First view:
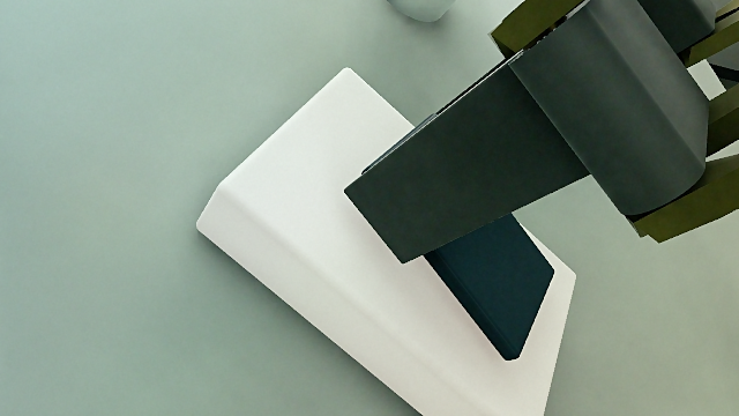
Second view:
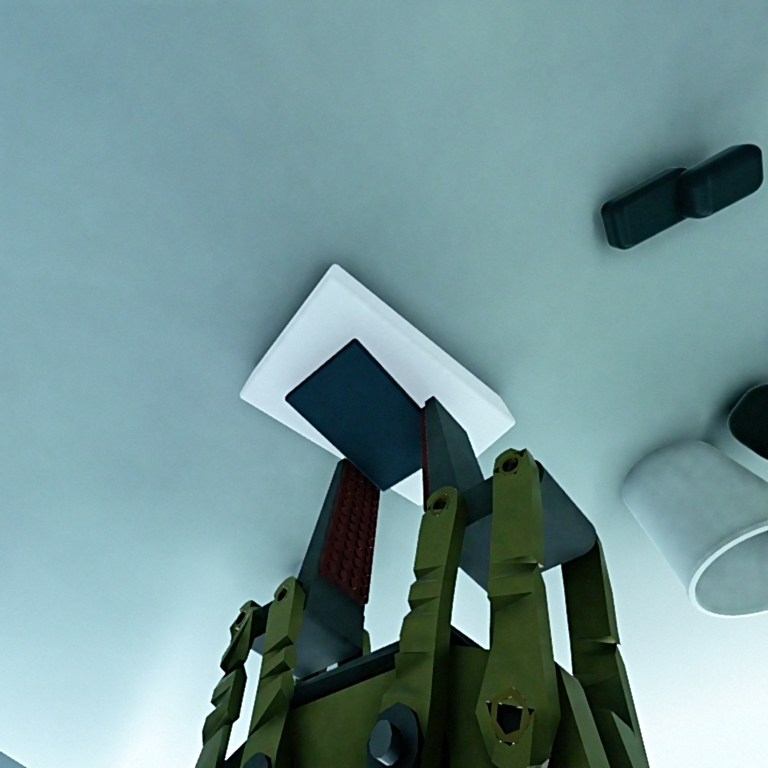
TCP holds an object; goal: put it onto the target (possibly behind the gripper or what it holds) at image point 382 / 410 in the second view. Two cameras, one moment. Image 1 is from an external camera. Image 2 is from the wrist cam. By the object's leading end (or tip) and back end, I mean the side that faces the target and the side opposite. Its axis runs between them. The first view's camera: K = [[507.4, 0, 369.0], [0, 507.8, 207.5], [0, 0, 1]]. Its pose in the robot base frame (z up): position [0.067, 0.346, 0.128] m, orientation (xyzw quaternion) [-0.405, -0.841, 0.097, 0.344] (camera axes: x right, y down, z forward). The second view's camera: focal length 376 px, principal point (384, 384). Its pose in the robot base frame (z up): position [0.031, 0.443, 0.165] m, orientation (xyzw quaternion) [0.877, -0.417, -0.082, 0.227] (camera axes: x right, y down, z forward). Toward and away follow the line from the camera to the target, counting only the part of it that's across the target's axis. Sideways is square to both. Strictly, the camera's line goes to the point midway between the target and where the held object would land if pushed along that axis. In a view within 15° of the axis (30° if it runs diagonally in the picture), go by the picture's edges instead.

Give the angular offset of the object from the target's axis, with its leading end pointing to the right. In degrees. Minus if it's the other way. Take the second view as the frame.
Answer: 7

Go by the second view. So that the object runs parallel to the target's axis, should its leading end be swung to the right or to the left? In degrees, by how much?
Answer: Left, 7 deg

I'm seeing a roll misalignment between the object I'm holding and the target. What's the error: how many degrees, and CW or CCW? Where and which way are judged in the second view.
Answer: 9° CW

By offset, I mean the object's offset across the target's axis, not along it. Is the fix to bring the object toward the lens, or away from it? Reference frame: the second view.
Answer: Away from the lens, 0.6 mm.

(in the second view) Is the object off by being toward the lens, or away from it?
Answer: Toward the lens, 0.6 mm.

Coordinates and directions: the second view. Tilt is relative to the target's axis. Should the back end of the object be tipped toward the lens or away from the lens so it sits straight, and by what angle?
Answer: Away from the lens, 2°

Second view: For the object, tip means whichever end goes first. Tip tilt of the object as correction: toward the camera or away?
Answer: As correction, the tip should be tilted 2° toward the camera.
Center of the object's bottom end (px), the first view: (461, 231)
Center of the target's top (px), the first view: (433, 238)
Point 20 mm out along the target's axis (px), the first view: (479, 207)
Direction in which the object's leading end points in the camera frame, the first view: [-0.61, 0.40, 0.68]
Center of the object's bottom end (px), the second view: (371, 418)
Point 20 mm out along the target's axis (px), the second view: (384, 438)
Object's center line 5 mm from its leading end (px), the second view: (370, 425)
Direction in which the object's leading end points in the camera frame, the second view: [0.08, -0.44, 0.89]
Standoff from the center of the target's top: 0.0066 m
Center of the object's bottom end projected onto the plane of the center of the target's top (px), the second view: (371, 410)
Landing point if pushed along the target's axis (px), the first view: (447, 240)

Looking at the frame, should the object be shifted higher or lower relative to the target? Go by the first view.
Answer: Higher

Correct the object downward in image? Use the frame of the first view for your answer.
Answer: No
